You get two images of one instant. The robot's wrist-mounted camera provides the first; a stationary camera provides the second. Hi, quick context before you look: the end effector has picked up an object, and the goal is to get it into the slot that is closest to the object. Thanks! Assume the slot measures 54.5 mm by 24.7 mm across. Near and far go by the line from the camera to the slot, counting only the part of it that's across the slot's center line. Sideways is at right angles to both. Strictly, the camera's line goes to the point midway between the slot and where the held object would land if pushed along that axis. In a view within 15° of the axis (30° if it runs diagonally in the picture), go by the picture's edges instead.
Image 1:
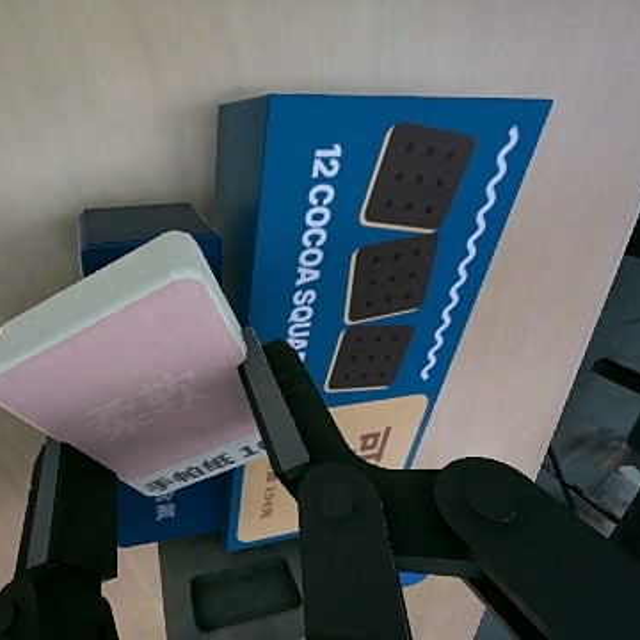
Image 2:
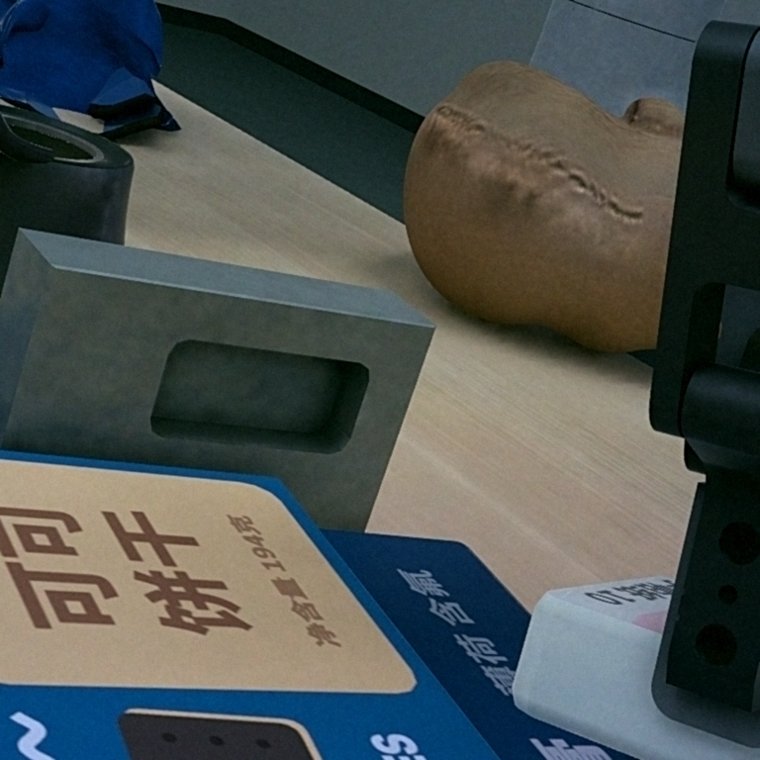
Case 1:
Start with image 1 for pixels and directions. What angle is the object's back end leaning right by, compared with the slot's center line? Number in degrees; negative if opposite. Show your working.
Leading end at (215, 446)
50 mm back along its center line: (141, 358)
If it were straight, that would be at (210, 319)
The difference has a component of 64.8 px left
At about 3.65 px/mm, that's 64.8 / 3.65 = 17.8 mm
Its back end leans asin(17.8 / 50) = 21° that way, so its leading end points right
Answer: -21
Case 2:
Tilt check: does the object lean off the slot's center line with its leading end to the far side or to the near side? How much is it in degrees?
far side, 15°
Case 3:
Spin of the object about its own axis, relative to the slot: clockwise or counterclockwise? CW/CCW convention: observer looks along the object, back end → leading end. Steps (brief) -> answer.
Across its leading end, its midline runs from (153, 471) to (281, 420)
Matched to the slot, that would run from (153, 477) to (279, 415)
So it's rolled about 5° clockwise
Answer: clockwise
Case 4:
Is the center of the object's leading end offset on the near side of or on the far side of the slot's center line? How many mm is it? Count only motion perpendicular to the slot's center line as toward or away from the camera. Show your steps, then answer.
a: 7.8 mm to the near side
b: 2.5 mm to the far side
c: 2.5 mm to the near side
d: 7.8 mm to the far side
Image 1: leading end at (215, 446), slot at (244, 591)
Image 2: leading end at (579, 633), slot at (263, 399)
Let g be the gap along the axis, d the offset away from image 1's camera, and s the offset to the right in image 1
s ≈ -11.4 mm
In image 1 it looks 39.0 mm out along the axis: 0.42 g + 0.9 d + 0.05 s = 39.0
In image 2 it looks 71.4 mm out along the axis: 0.58 g + 0.24 d - 0.78 s = 71.4
Solving: g = 111.0 mm, d = -7.8 mm
Answer: a
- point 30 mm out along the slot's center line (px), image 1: (244, 557)
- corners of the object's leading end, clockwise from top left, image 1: (151, 445), (272, 396), (292, 448), (154, 500)
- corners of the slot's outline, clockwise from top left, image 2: (173, 336), (375, 364), (344, 455), (143, 435)
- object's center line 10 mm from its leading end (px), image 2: (627, 653)
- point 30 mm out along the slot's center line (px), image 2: (319, 455)
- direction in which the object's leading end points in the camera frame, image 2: [-0.80, -0.28, 0.52]
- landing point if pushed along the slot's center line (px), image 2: (316, 386)
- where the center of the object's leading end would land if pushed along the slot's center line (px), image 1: (221, 608)
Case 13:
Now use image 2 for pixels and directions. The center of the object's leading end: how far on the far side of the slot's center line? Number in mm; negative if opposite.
8.7
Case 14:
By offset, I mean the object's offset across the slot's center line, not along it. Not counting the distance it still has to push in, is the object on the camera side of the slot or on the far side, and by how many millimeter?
On the far side, 8.7 mm.
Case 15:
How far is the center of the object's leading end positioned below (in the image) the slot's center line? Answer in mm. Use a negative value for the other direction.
-10.9
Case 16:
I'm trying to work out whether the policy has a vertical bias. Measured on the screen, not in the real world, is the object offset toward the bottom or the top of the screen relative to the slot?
Top
